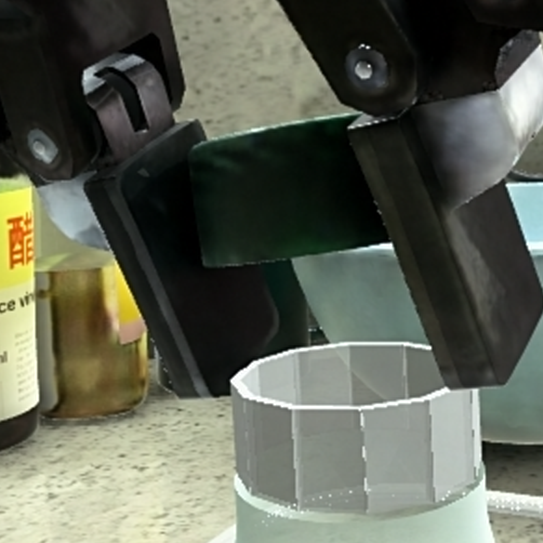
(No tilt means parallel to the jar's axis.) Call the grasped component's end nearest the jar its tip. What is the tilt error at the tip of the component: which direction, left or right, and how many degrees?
Right, 6°
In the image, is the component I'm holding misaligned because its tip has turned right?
Yes
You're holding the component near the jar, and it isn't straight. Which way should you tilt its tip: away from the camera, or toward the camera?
away
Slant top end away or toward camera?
toward
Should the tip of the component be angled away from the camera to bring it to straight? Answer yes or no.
yes
